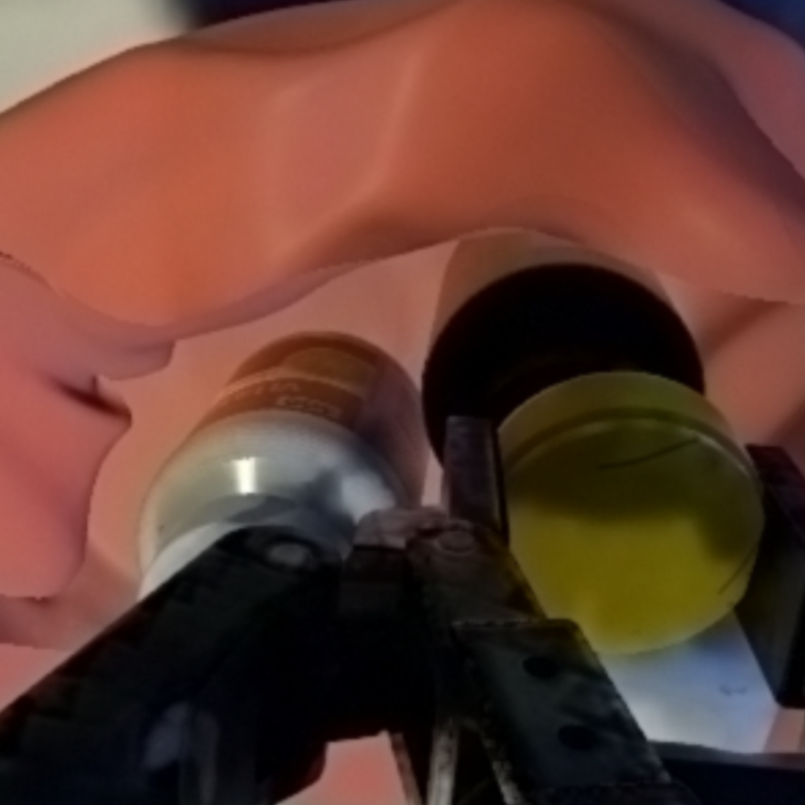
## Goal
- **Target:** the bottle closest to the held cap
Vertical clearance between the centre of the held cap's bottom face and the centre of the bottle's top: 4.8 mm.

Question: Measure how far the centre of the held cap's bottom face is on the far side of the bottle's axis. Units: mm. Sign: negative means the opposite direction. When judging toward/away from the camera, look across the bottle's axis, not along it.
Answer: 3.7
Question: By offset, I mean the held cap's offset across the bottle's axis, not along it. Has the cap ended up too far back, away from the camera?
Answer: Yes
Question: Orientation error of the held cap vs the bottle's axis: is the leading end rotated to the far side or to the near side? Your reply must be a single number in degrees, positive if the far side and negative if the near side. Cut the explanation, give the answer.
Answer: -10.5
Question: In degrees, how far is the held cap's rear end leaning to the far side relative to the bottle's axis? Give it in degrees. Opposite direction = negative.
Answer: 10.5
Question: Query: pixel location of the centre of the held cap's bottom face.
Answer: x=610, y=489
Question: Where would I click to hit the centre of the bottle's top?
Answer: x=570, y=460
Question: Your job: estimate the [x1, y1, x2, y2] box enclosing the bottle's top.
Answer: [468, 362, 674, 552]
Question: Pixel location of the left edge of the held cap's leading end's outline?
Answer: x=479, y=512
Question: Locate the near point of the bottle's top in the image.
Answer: x=551, y=363
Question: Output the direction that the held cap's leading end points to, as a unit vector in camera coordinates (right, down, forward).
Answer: [0.03, -0.48, 0.88]
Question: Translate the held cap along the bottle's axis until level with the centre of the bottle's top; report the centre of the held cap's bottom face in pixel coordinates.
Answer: x=607, y=476
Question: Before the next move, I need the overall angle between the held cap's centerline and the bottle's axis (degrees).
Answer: 10.5°
